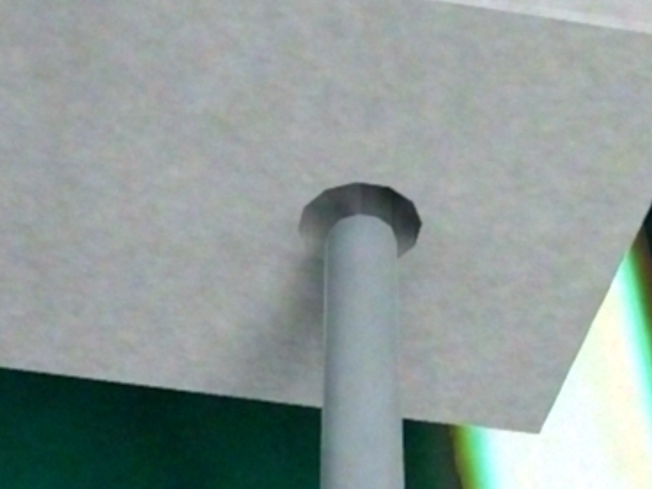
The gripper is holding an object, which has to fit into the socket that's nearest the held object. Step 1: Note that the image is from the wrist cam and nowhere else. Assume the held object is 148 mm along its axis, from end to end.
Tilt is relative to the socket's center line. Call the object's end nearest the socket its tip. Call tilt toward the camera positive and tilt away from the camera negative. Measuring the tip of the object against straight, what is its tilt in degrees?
-8°
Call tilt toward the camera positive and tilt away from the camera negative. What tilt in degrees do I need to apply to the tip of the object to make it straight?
+8°
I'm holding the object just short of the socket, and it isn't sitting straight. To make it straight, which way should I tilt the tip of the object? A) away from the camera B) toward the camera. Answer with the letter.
B
